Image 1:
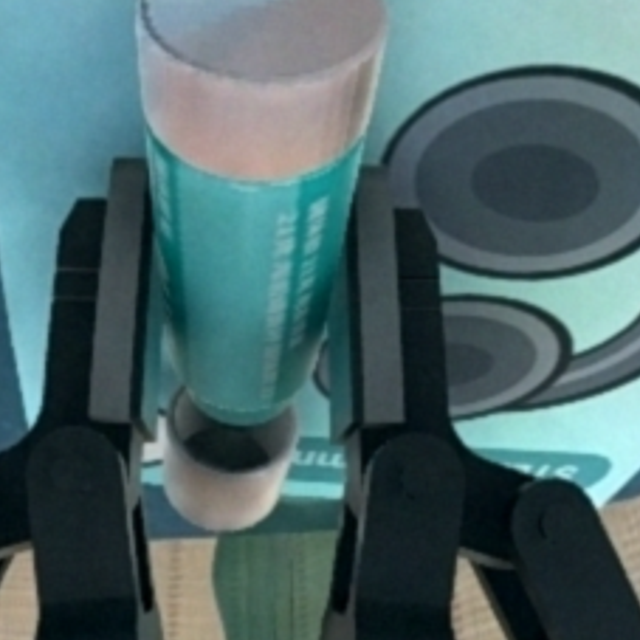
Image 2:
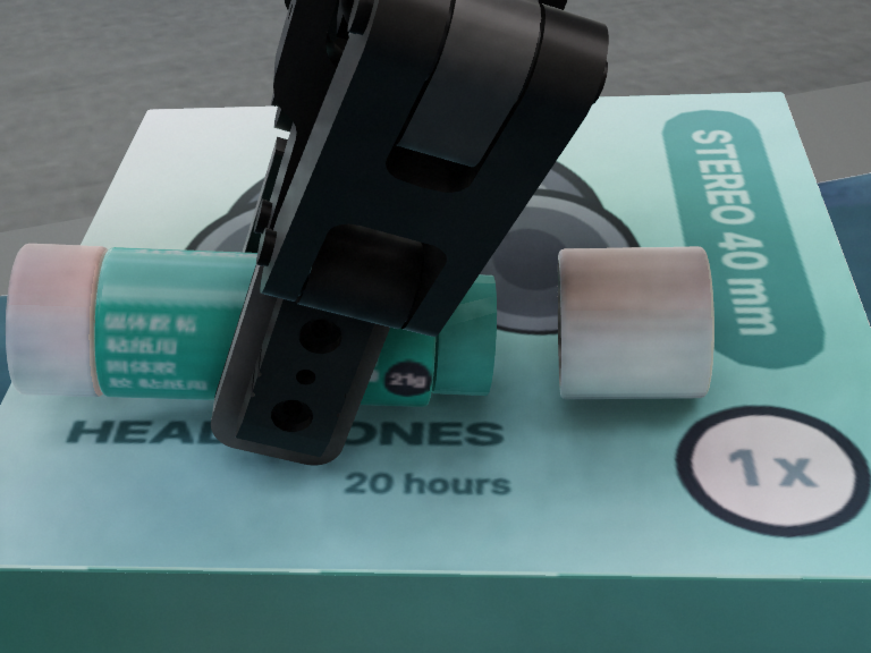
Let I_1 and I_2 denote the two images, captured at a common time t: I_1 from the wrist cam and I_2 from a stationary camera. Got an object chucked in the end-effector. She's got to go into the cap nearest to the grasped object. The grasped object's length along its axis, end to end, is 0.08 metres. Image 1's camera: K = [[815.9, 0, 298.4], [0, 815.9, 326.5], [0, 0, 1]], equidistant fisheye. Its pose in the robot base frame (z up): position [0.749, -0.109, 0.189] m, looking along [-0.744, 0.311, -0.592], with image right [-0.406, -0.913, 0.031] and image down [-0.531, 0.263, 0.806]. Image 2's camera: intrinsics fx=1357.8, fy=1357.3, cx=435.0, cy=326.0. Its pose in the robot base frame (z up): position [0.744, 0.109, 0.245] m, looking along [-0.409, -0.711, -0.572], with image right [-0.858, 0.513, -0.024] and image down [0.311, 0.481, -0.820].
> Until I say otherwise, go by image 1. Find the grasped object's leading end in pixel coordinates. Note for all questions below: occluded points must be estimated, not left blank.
(242, 372)

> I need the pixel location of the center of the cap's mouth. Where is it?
(233, 418)

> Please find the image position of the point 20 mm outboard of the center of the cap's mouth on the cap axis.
(245, 357)

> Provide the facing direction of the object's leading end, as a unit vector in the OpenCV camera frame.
[-0.08, 0.51, 0.86]

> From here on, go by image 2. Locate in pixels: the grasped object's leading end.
(490, 335)

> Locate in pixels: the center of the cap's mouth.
(559, 324)

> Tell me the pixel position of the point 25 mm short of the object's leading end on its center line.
(345, 330)

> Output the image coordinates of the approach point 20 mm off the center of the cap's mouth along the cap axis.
(443, 325)

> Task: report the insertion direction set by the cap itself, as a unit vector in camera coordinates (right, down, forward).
[1.00, -0.01, -0.07]

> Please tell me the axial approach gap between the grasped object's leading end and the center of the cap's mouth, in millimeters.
12.0 mm

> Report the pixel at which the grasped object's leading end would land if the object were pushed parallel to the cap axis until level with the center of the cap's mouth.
(559, 334)

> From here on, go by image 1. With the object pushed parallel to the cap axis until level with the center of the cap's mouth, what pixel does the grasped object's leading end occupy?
(235, 407)

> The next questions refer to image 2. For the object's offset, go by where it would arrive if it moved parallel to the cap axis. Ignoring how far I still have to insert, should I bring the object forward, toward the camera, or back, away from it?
I should bring it forward.

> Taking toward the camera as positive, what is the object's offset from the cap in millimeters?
-1.6 mm

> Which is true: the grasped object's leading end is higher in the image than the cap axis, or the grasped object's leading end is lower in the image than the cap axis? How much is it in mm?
Lower, 1.8 mm

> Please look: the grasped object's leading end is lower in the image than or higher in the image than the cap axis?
Lower

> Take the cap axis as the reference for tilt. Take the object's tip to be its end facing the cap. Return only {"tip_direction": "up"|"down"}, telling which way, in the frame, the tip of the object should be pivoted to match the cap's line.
{"tip_direction": "up"}

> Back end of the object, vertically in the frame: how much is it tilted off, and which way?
3°, up

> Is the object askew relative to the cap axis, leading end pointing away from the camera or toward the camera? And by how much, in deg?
Away, 8 degrees

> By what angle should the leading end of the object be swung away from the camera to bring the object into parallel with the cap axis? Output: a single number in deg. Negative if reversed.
-8

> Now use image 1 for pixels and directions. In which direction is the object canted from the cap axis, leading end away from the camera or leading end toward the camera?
Away

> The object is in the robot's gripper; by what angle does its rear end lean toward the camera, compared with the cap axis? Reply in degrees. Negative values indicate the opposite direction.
8
